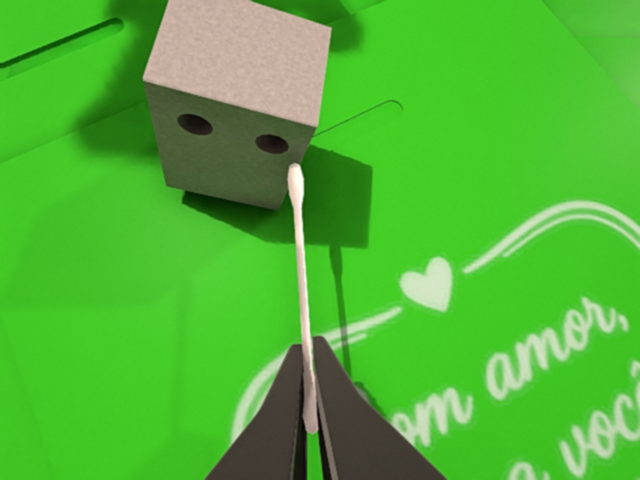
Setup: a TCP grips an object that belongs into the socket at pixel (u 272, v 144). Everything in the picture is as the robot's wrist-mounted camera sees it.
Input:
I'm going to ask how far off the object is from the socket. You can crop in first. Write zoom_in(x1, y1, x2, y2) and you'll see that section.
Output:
zoom_in(220, 110, 360, 250)
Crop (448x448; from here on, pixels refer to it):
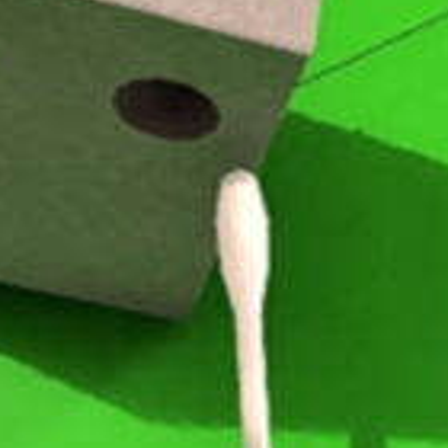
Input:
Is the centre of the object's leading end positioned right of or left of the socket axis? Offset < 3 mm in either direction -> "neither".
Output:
right
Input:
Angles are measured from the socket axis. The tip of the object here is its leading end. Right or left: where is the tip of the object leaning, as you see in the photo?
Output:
left
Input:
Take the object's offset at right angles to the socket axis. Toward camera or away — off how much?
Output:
6 mm away from the camera.
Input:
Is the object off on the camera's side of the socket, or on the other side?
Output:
the other side
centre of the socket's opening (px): (166,110)
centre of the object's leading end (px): (238,170)
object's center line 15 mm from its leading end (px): (247,308)
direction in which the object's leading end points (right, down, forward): [-0.08, -0.94, 0.32]
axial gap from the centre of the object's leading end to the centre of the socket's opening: 2 mm
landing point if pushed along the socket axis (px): (240,156)
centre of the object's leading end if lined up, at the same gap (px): (164,124)
